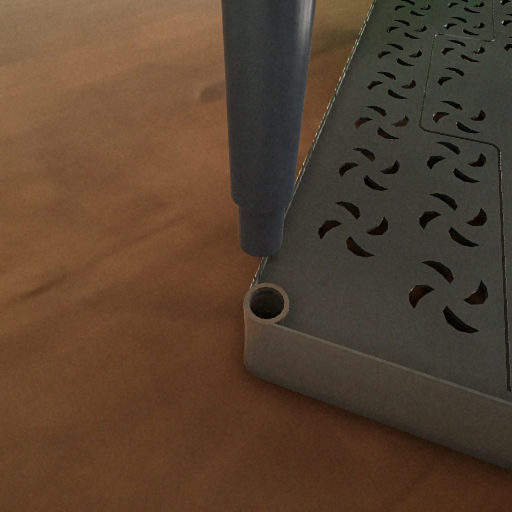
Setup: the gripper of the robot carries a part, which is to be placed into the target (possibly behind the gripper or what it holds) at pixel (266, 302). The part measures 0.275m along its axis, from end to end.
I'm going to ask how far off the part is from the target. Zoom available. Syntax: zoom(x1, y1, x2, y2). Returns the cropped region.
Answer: zoom(100, 90, 400, 390)
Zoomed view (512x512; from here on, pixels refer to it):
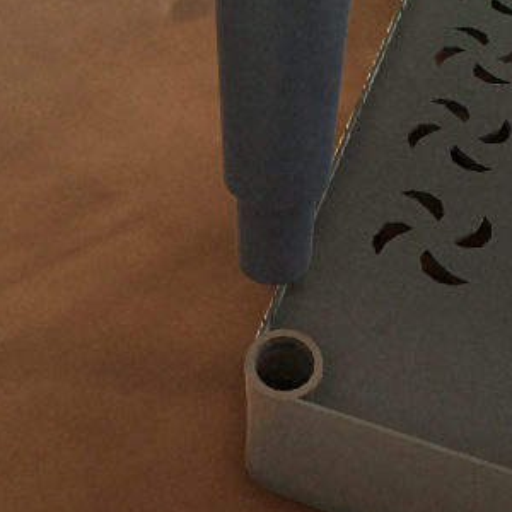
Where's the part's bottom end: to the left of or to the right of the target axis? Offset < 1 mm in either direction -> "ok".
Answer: Left
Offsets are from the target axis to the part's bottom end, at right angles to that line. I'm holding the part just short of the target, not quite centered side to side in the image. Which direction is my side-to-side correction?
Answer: Rightward.
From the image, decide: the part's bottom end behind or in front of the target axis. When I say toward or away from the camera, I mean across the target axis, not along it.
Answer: Behind
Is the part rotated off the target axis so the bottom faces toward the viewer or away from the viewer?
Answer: Toward
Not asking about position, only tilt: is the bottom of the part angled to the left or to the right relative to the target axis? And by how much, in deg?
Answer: Left, 0.6°
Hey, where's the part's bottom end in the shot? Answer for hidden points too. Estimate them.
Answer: (273, 257)
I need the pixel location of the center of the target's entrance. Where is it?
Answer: (283, 362)
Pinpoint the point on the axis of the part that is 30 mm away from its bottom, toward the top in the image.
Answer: (279, 102)
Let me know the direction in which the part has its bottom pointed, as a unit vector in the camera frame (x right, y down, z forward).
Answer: [-0.01, 0.66, 0.75]
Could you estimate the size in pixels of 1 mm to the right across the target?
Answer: 4.7
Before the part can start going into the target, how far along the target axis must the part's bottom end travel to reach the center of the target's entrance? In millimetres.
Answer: 32.3 mm
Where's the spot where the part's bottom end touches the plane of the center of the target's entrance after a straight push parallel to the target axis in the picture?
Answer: (272, 349)
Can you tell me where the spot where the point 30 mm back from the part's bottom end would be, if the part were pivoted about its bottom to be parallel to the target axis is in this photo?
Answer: (275, 117)
